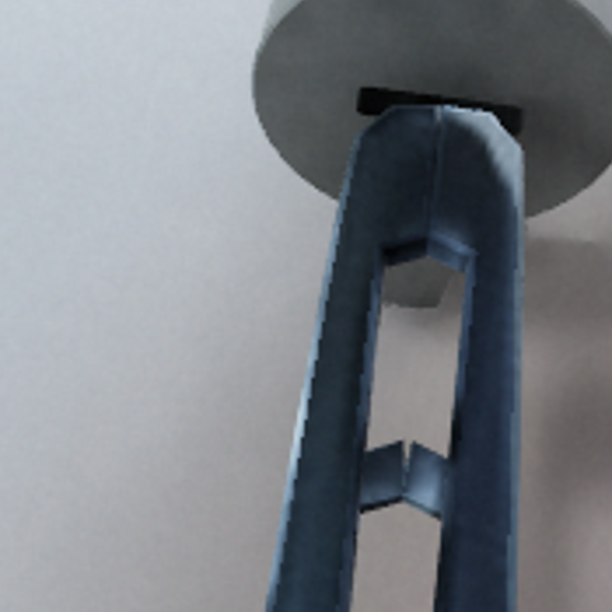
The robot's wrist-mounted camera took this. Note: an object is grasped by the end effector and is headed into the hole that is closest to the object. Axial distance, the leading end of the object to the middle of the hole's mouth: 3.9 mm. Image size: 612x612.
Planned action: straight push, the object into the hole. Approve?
Not yet. Roll the object 5 deg clockwise, as seen from its rear end. Shift the object 3 mm away from the camera. Then slide it straight in.
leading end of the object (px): (441, 115)
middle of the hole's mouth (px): (441, 111)
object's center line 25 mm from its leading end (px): (424, 278)
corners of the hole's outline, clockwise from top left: (358, 85), (528, 108), (520, 136), (355, 114)
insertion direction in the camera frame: [0.06, -0.79, 0.61]
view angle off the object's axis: 46 deg
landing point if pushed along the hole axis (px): (443, 93)
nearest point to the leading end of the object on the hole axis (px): (438, 132)
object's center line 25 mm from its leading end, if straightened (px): (426, 279)
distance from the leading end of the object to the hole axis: 3 mm
